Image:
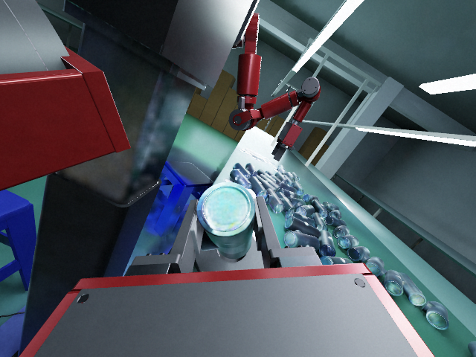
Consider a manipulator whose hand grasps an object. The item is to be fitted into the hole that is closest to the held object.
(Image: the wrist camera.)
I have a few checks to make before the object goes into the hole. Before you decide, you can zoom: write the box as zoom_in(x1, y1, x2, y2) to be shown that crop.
zoom_in(180, 180, 300, 300)
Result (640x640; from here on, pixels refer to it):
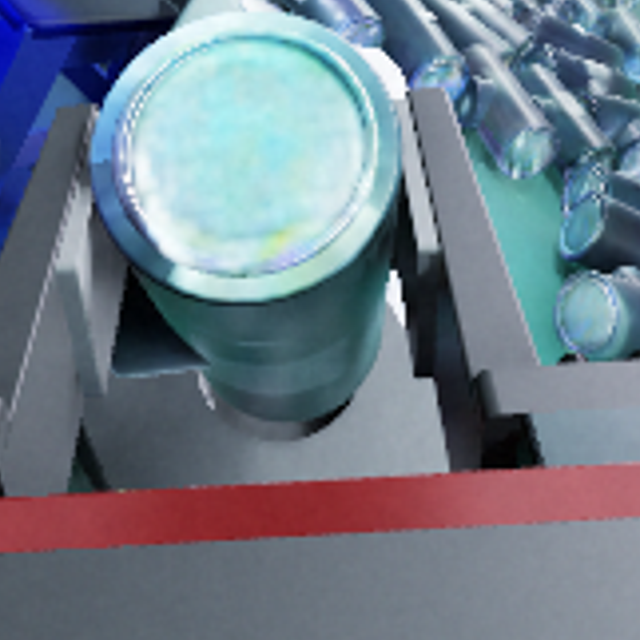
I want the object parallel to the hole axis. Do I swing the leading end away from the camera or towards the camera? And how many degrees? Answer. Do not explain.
towards, 3°
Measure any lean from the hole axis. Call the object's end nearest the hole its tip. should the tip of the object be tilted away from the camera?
no
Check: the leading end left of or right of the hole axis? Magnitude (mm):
right, 3.7 mm
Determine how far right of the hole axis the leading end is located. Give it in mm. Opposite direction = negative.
3.7
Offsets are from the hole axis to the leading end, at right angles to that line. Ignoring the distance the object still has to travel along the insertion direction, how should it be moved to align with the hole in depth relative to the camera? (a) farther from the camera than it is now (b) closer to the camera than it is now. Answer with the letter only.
a
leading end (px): [287, 319]
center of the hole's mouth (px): [280, 350]
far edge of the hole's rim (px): [259, 270]
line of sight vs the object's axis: 14°
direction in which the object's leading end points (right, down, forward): [0.04, 0.53, 0.85]
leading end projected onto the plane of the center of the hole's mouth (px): [298, 367]
